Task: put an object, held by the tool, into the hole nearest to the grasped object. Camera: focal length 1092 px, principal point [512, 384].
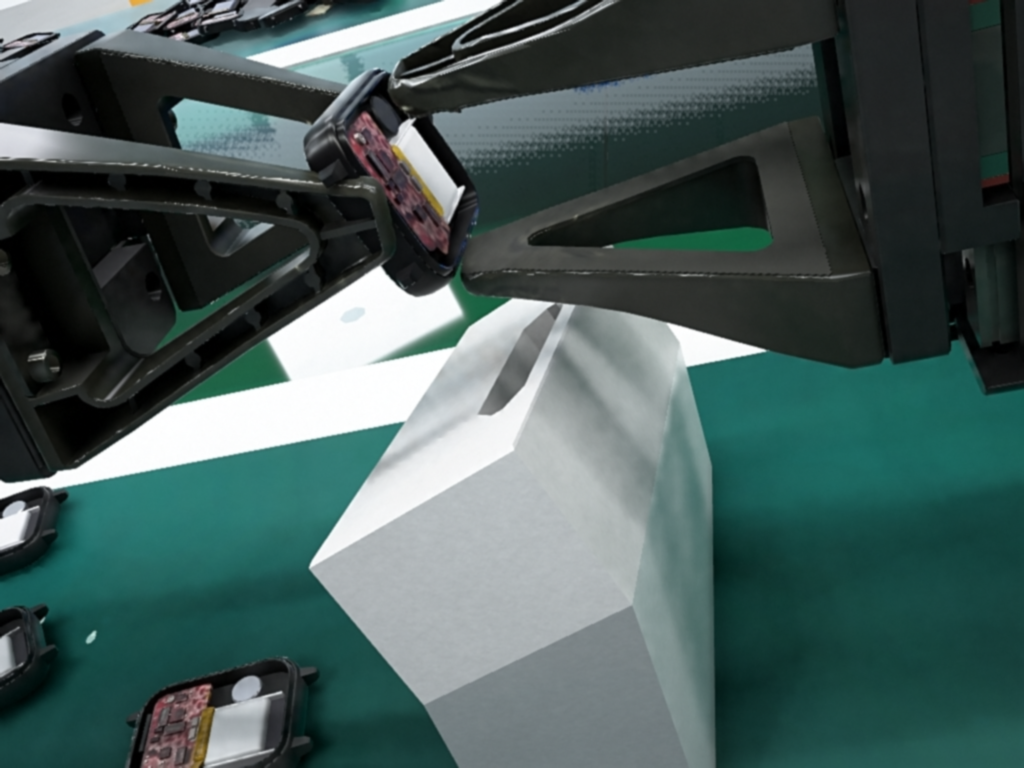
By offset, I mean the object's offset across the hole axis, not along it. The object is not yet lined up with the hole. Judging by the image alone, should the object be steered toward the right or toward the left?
Toward the left

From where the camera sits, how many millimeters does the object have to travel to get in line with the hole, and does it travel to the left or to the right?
0.7 mm, to the left

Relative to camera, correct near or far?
Far

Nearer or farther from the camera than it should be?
nearer

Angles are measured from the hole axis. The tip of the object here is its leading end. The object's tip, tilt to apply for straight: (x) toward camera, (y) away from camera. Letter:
x
